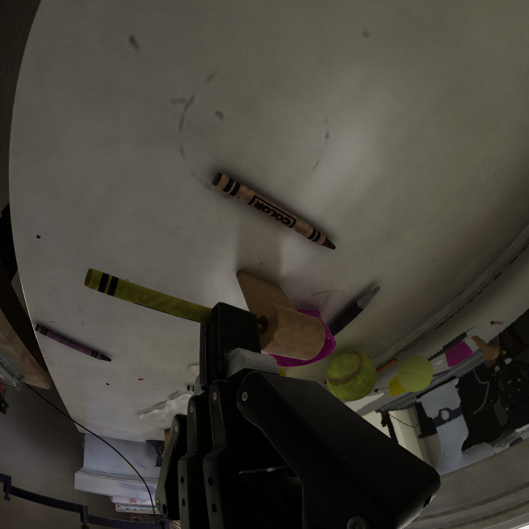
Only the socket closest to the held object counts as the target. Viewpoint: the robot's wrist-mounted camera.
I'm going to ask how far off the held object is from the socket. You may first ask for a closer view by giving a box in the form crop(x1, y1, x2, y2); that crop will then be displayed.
crop(210, 300, 310, 400)
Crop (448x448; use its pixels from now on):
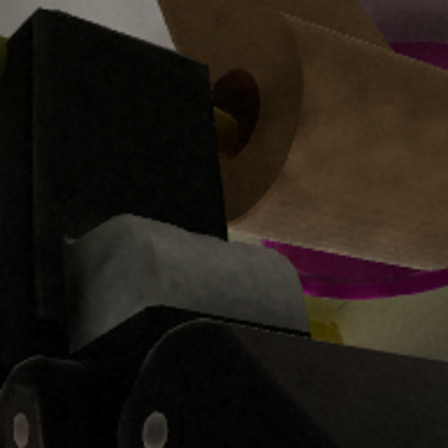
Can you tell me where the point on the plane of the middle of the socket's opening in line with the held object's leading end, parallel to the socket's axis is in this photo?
[236, 137]
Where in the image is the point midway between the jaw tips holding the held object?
[79, 75]
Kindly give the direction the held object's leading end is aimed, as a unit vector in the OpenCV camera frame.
[0.78, 0.33, 0.53]
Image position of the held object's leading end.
[229, 135]
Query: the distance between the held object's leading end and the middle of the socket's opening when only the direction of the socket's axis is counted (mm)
1.0
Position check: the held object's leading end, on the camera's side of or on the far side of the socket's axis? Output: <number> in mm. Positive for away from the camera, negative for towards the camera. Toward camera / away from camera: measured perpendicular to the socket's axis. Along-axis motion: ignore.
-2.7
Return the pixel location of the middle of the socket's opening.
[229, 114]
